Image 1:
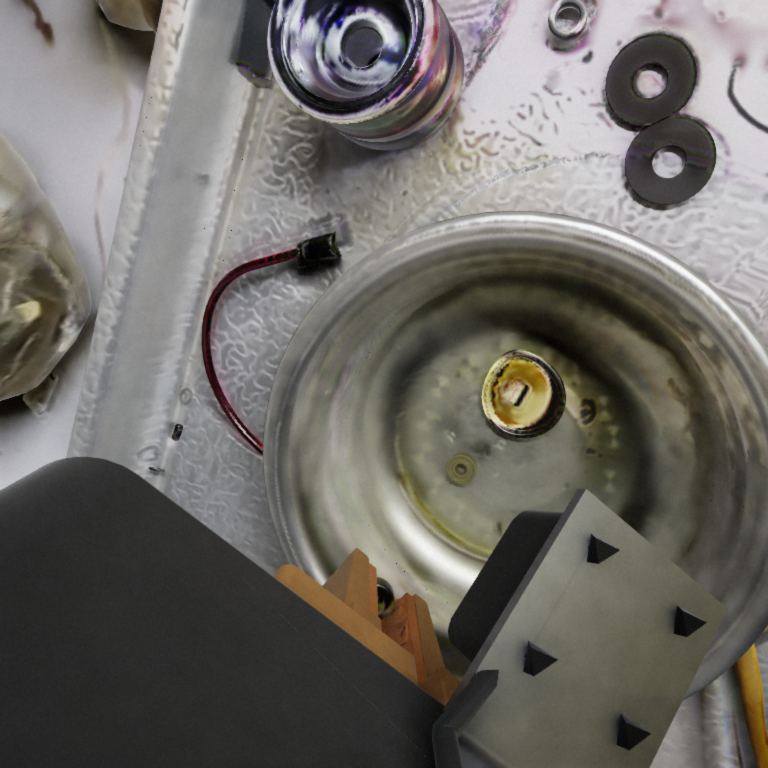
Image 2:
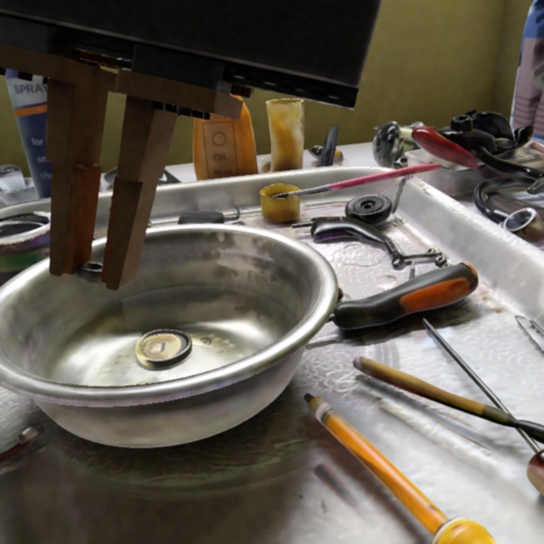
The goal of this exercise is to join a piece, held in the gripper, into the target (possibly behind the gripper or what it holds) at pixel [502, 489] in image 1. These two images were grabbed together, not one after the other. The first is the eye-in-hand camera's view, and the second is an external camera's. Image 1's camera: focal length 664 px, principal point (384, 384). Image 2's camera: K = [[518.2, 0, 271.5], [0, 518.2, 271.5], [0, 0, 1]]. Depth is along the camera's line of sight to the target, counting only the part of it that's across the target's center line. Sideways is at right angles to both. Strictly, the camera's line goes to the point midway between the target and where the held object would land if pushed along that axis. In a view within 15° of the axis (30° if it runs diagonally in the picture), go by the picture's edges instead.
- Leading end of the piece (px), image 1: (373, 594)
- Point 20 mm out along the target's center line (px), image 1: (491, 517)
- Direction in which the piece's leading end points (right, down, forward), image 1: [-0.01, -0.19, 0.98]
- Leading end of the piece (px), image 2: (92, 278)
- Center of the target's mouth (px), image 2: (161, 284)
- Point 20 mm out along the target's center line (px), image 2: (153, 238)
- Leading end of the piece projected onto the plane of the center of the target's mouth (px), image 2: (105, 332)
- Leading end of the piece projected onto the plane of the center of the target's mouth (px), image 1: (397, 558)
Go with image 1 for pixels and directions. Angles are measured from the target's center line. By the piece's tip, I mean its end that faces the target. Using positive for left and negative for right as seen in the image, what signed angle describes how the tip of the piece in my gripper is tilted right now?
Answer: 16°
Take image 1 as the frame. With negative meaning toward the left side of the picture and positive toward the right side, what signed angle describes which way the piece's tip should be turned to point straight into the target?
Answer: +16°
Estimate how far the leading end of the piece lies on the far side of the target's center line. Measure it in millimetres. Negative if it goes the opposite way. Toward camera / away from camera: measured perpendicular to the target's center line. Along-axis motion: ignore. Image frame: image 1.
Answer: 33.8
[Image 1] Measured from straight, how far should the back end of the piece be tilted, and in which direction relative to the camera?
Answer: 8°, away from the camera
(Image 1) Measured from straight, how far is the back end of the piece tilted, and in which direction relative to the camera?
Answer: 8°, toward the camera
